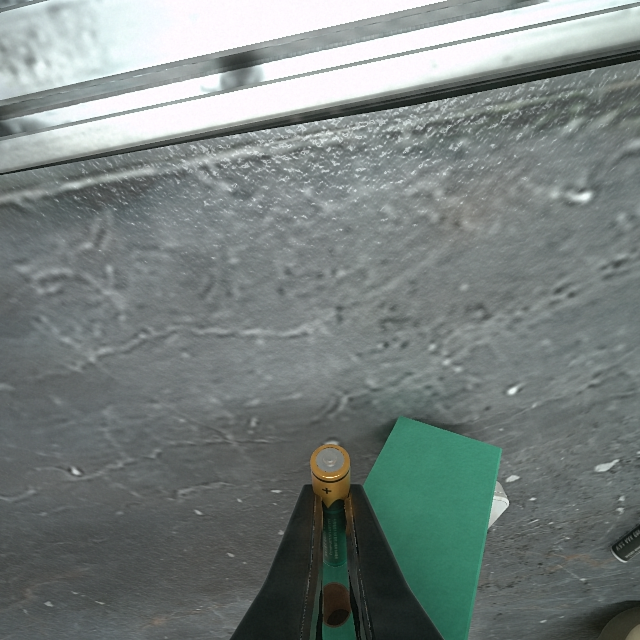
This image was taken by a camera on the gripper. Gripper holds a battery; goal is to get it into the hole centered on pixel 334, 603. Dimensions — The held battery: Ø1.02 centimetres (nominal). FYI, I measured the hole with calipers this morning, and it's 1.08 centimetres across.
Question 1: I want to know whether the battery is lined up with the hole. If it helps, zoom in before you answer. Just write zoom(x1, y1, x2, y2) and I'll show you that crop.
zoom(250, 450, 440, 640)
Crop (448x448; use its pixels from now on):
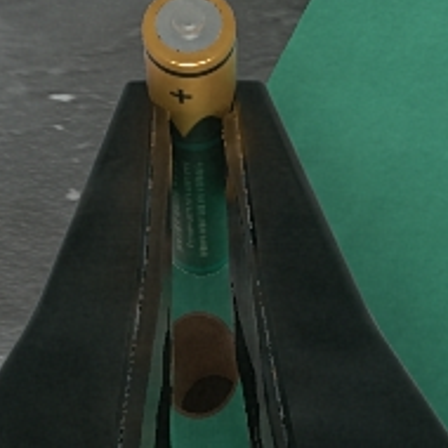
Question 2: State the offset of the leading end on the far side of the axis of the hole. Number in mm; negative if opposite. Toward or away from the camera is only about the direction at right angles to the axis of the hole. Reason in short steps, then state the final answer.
Leading end at (200,236), hole at (198,362)
Gap along the axis ≈ 17.5 mm
Pushed straight in, it lands at (215,298)
Its miss has a component of 53.3 px away from the camera
Scale that way ≈ 8.4 px/mm
Offset = 53.3 / 8.4 = 6.3 mm
=> +6.3
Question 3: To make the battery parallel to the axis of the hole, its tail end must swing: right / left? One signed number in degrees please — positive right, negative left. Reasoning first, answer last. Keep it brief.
Leading end at (200,236)
30 mm back along its center line: (192,99)
If it were straight, that would be at (168,101)
The difference has a component of 24.4 px right
At about 8.63 px/mm, that's 24.4 / 8.63 = 2.8 mm
Its tail end leans asin(2.8 / 30) = 5° that way, so its leading end points left
=> -5
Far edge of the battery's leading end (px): (189,197)
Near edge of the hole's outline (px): (210,411)
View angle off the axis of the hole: 21°
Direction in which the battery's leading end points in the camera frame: [0.05, 0.88, 0.48]
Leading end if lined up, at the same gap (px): (180,301)
